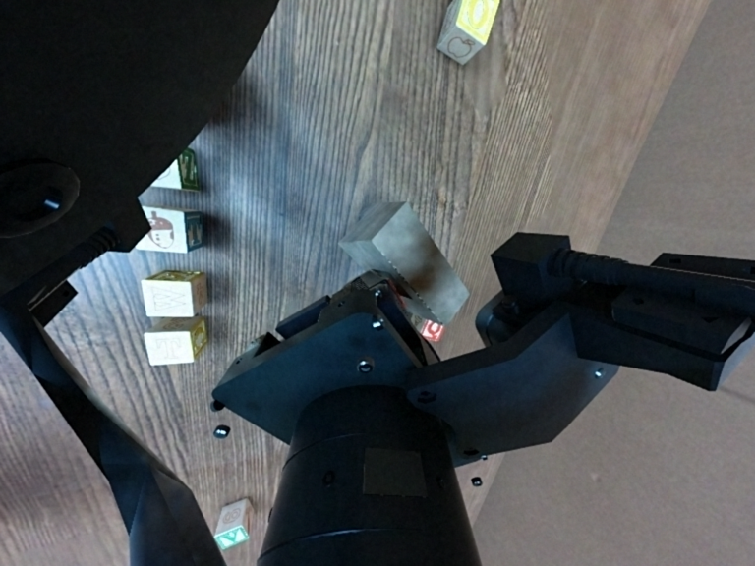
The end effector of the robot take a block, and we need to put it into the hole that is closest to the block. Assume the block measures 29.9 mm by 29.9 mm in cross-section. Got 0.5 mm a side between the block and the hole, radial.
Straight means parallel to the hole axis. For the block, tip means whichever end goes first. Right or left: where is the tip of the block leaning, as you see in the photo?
right
